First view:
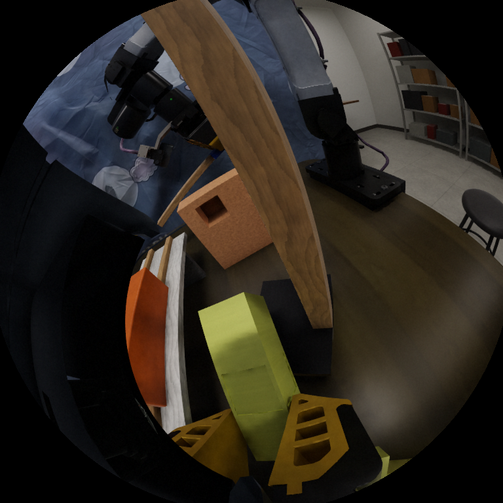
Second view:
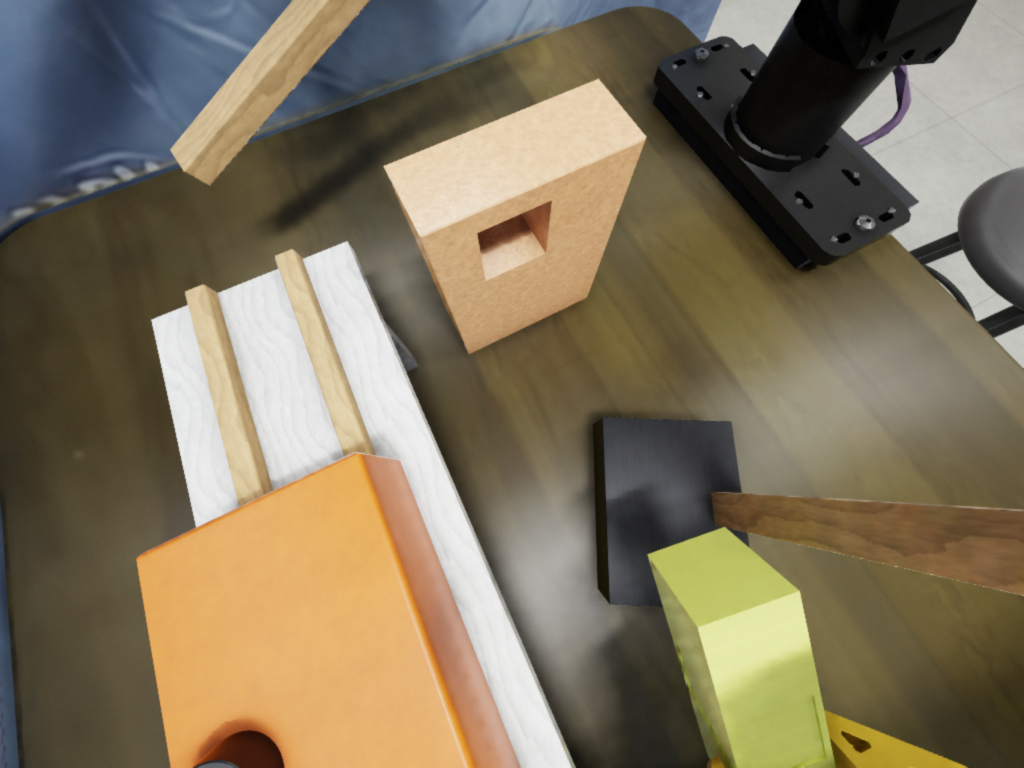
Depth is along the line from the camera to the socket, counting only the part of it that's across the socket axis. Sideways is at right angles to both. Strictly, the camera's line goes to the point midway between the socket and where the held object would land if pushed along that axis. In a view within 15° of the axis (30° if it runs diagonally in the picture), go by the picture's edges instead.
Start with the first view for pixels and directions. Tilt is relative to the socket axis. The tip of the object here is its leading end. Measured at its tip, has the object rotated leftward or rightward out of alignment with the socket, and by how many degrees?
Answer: Leftward, 4°

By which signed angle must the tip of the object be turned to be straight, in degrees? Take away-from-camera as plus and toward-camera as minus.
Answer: +26°

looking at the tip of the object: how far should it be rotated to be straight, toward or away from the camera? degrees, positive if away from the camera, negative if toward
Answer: +26°

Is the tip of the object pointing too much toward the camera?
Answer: Yes
